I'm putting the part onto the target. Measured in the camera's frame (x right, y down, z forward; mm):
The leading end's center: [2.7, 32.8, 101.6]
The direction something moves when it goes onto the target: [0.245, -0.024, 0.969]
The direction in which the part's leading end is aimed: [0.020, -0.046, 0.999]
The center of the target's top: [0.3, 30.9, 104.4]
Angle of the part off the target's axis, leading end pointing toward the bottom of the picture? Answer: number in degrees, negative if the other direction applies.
-1
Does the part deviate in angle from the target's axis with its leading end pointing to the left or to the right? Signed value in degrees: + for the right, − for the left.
-13
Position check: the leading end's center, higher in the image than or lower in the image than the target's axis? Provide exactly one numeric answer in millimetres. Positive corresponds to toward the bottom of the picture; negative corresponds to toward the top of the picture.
1.8
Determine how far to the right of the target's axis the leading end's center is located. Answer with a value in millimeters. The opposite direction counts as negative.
3.1
